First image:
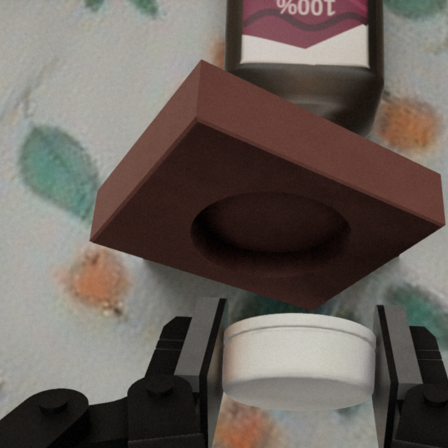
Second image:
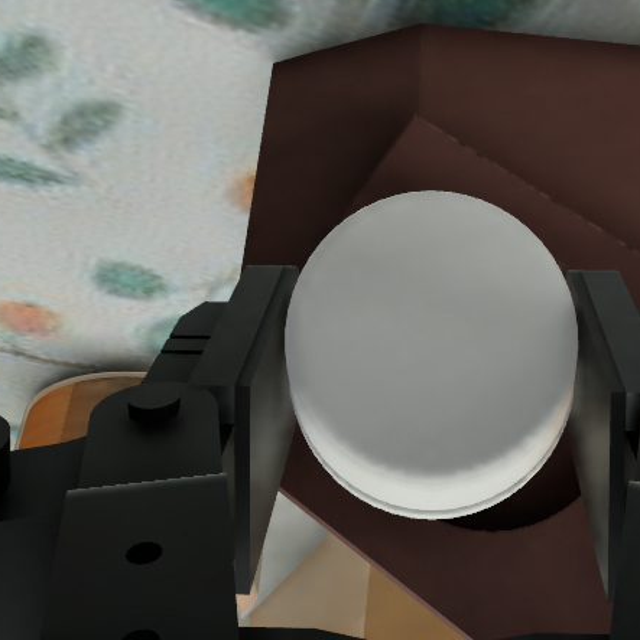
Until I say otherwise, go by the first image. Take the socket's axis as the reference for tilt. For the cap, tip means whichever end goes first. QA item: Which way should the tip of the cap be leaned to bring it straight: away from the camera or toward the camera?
The tip should be leaned 7° away from the camera.
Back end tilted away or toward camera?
away
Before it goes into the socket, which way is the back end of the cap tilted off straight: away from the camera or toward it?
The back end is tilted 7° away from the camera.
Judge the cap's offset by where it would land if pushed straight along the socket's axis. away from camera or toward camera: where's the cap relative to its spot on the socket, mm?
toward camera, 4 mm
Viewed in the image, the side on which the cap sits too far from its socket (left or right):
Right
